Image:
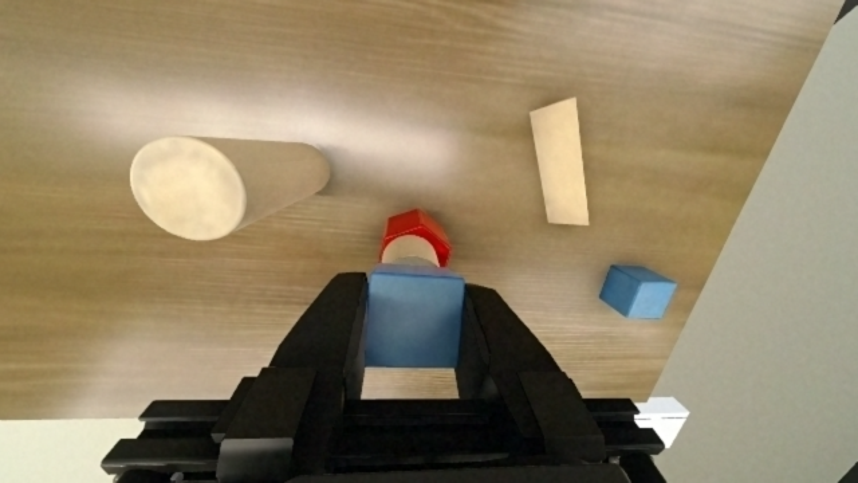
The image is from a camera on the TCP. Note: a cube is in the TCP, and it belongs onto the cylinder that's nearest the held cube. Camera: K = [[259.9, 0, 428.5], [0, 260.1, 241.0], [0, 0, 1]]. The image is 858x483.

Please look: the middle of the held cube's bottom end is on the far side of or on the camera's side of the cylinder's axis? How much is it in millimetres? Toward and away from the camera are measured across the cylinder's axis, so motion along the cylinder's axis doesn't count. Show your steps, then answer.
Leading end at [410, 299], cylinder at [411, 286]
Gap along the axis ≈ 9.6 mm
Pushed straight on, it lands at [409, 287]
Its miss has a component of 0.4 px away from the camera
Scale that way ≈ 2.01 px/mm
Offset = 0.4 / 2.01 = 0.2 mm
Answer: 0.2 mm to the far side

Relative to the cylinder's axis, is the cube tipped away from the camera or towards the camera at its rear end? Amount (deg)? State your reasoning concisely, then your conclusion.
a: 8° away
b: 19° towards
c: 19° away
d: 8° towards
Leading end at [410, 299]
20 mm back along its center line: [413, 313]
If it were straight, that would be at [412, 331]
The difference has a component of 16.1 px towards the camera
At about 2.52 px/mm, that's 16.1 / 2.52 = 6.4 mm
Its rear end leans asin(6.4 / 20) = 19° that way, so its leading end points away from the camera
Answer: b
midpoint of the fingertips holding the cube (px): [412, 299]
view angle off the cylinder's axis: 30°
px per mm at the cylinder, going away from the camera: 2.0
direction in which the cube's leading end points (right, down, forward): [-0.12, -0.02, 0.99]
